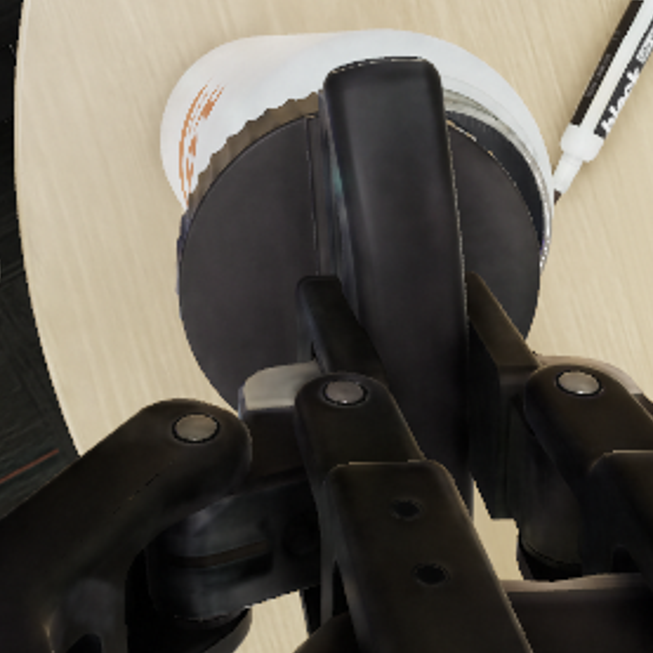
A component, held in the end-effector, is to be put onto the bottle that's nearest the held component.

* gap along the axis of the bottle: 16 mm
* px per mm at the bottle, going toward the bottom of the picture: 4.4

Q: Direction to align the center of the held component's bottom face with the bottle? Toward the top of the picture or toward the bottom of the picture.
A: up
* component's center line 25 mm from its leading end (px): (364, 292)
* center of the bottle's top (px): (430, 230)
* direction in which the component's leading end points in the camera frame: [-0.04, -0.18, 0.98]

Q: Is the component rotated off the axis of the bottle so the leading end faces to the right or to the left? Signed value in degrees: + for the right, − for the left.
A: +4
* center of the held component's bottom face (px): (341, 250)

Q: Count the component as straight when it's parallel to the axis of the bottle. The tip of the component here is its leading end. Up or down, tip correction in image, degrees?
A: Down 6°
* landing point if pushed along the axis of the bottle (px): (324, 236)
